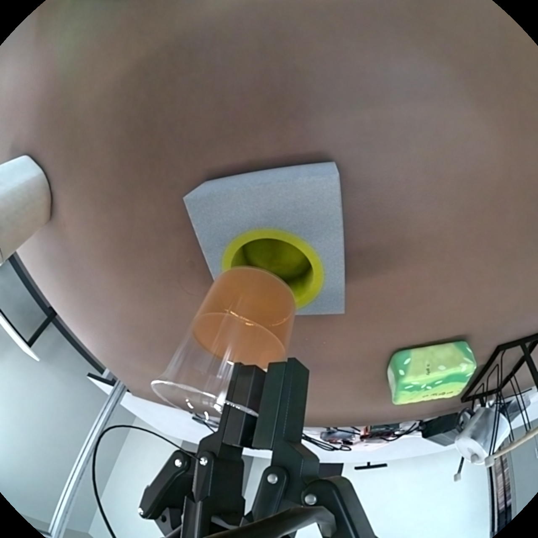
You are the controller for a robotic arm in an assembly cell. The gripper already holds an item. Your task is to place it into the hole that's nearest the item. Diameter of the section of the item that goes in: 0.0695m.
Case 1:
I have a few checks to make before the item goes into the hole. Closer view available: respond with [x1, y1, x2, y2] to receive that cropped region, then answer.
[90, 210, 350, 470]
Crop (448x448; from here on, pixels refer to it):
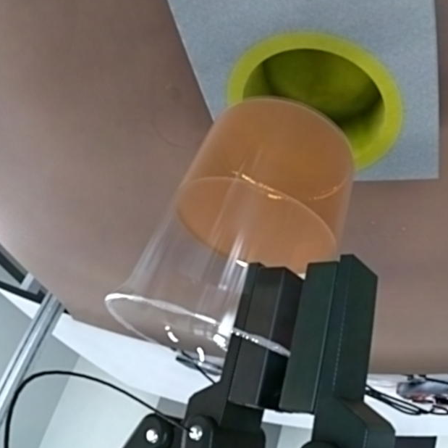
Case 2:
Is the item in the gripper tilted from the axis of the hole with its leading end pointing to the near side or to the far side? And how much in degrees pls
4° to the near side
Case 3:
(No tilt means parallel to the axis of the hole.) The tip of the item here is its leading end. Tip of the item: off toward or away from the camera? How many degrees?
Toward, 4°
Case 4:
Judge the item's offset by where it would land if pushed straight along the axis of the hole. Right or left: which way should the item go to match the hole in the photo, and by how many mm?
Right, 8 mm
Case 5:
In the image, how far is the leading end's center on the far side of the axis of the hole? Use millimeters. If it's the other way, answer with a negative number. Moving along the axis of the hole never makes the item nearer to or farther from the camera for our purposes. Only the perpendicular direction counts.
3
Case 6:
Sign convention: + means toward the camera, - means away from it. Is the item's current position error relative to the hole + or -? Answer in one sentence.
The error is -.
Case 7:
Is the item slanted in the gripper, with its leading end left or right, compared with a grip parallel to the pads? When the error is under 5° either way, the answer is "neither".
neither
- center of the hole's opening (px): (312, 112)
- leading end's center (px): (283, 149)
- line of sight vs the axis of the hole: 39°
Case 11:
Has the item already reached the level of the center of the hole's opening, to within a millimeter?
no
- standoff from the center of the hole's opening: 29 mm
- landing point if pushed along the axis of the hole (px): (296, 112)
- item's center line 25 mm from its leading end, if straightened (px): (270, 189)
